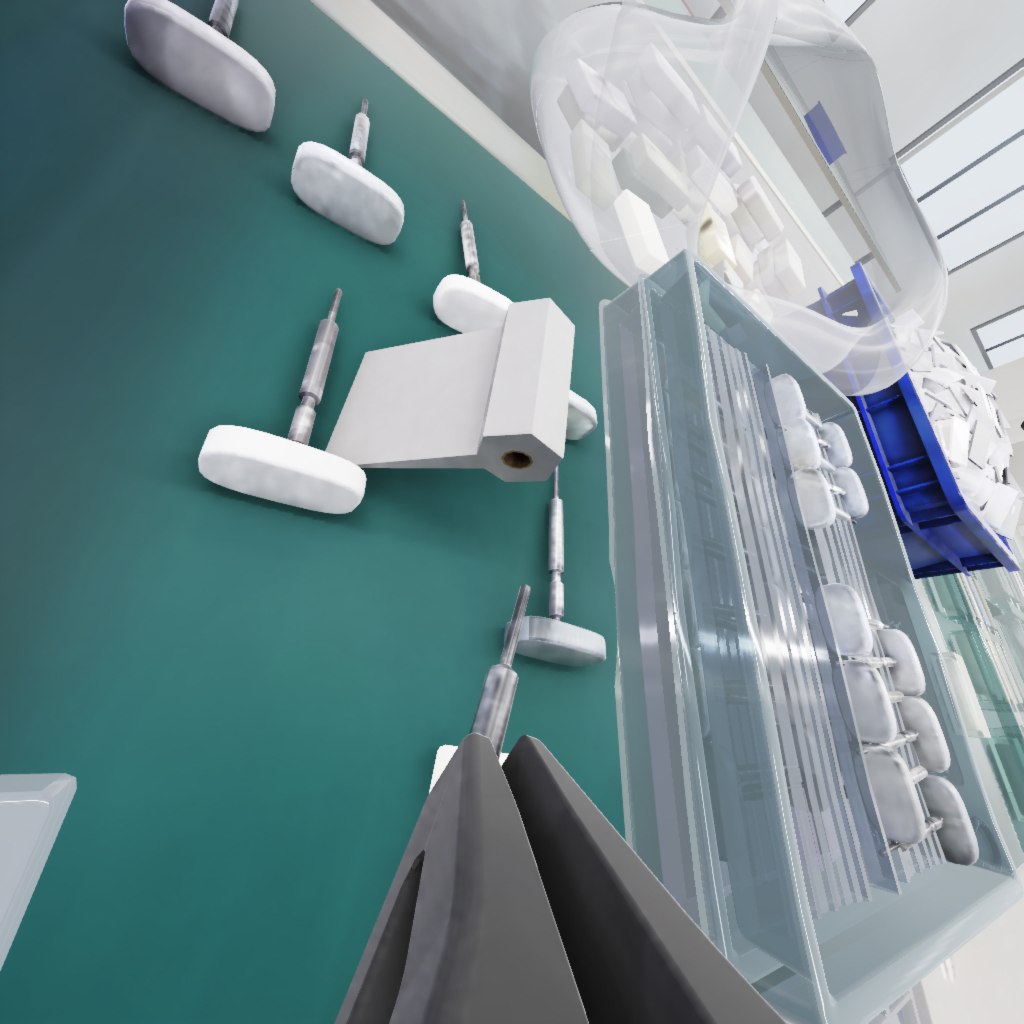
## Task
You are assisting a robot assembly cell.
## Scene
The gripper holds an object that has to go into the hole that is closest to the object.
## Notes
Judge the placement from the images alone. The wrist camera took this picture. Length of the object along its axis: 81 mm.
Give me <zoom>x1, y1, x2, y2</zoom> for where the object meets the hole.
<zoom>350, 310, 750, 710</zoom>
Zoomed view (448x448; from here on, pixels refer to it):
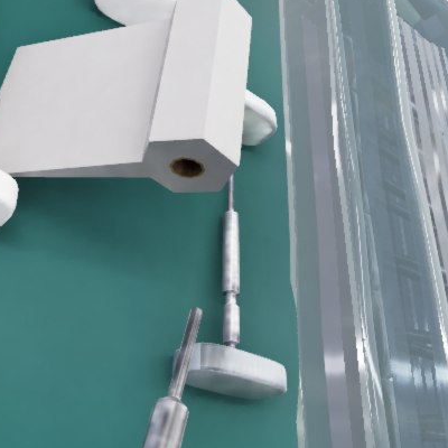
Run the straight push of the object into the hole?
Not yet. Swing the object's tail end 7° to the right and 13° further from the camera, pivoting on its leading end. Shift the object 5.9 mm to the left and 2.1 mm further from the camera. Then push it straight in.
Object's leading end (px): [197, 309]
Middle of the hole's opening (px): [187, 168]
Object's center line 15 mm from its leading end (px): [177, 383]
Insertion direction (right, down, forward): [0.13, -0.88, 0.46]
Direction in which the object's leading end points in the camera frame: [0.24, -0.72, 0.65]
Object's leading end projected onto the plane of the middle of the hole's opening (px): [213, 166]
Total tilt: 15°
